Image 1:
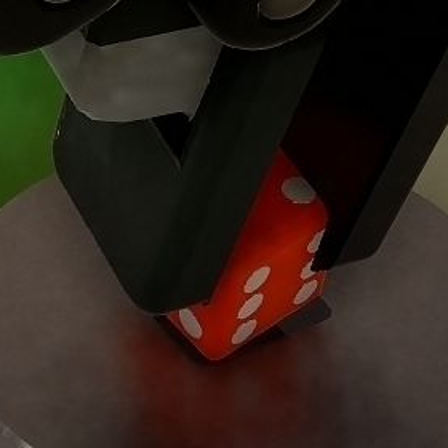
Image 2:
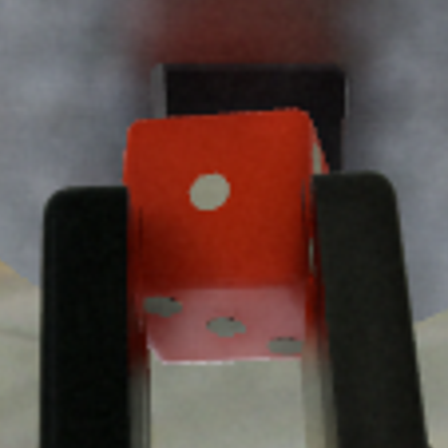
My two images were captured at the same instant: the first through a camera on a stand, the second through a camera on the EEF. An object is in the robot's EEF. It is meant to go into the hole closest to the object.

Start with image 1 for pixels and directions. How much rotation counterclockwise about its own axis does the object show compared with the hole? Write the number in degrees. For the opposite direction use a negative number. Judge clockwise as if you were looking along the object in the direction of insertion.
10
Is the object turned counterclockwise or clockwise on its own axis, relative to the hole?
Counterclockwise
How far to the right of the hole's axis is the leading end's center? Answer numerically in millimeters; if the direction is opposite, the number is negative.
-0.8
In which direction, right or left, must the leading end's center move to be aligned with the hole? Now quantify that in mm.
Right, 0.8 mm
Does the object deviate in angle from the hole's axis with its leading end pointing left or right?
Left
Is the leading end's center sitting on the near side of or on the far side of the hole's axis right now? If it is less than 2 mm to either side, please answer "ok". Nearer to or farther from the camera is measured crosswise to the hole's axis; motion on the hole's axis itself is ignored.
ok
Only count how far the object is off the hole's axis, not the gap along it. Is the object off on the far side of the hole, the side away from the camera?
No
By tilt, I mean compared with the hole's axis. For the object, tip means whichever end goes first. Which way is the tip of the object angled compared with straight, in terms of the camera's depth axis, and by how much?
Away from the camera, 13°
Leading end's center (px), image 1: [216, 280]
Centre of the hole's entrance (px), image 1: [223, 293]
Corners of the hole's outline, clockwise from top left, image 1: [115, 273], [245, 226], [339, 315], [198, 370]
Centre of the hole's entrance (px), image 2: [249, 134]
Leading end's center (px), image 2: [236, 155]
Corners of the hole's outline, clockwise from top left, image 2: [148, 61], [347, 64], [345, 203], [158, 200]
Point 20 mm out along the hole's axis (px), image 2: [239, 320]
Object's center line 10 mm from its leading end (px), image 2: [229, 263]
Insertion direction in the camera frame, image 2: [0.04, -0.60, 0.80]
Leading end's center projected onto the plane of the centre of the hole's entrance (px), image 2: [237, 136]
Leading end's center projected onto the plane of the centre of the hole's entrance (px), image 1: [216, 298]
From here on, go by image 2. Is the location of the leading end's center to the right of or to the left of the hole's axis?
Left
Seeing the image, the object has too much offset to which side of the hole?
The left
